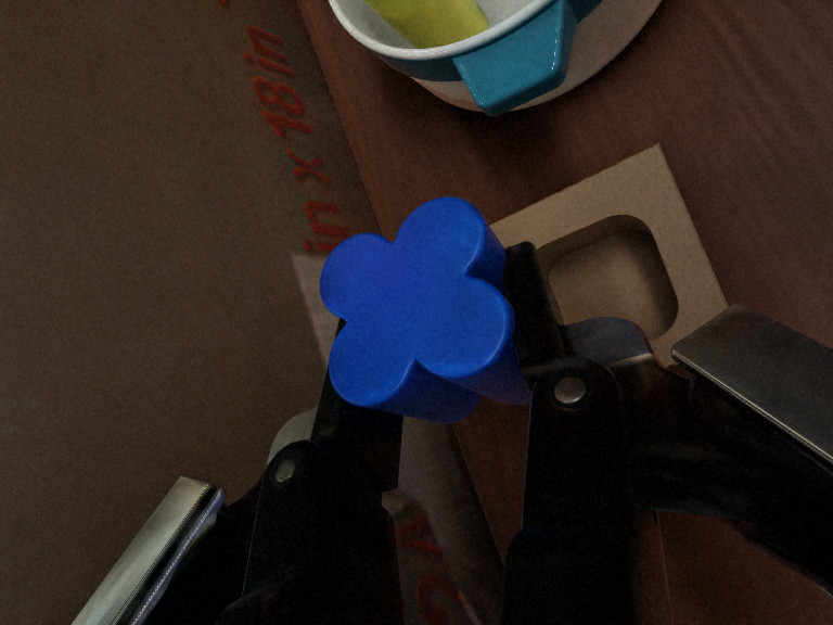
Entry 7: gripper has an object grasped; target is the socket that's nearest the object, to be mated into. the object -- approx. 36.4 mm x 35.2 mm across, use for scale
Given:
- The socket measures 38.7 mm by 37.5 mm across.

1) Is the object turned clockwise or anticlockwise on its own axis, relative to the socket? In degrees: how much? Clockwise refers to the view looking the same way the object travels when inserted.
1° anticlockwise
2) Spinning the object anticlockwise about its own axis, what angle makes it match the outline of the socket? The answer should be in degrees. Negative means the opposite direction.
-1
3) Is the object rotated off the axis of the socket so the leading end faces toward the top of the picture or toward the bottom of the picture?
down
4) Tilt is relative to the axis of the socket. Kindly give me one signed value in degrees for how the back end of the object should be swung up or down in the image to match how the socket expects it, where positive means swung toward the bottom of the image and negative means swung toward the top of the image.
+14°
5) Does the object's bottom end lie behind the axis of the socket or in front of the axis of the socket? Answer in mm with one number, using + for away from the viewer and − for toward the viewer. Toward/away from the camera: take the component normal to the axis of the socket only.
+20.0
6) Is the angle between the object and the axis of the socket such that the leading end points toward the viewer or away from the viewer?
away
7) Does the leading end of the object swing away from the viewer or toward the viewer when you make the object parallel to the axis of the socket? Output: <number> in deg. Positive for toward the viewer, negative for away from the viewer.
+5
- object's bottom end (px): (473, 345)
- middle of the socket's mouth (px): (595, 289)
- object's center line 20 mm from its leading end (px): (443, 325)
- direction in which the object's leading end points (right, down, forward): [0.43, 0.28, 0.86]
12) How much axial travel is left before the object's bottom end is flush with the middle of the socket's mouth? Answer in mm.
Hard to tell from nearly end-on: roughly 24 to 40 mm. A side view would help.
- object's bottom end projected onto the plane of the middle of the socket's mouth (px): (523, 343)
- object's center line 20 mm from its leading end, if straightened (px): (432, 347)
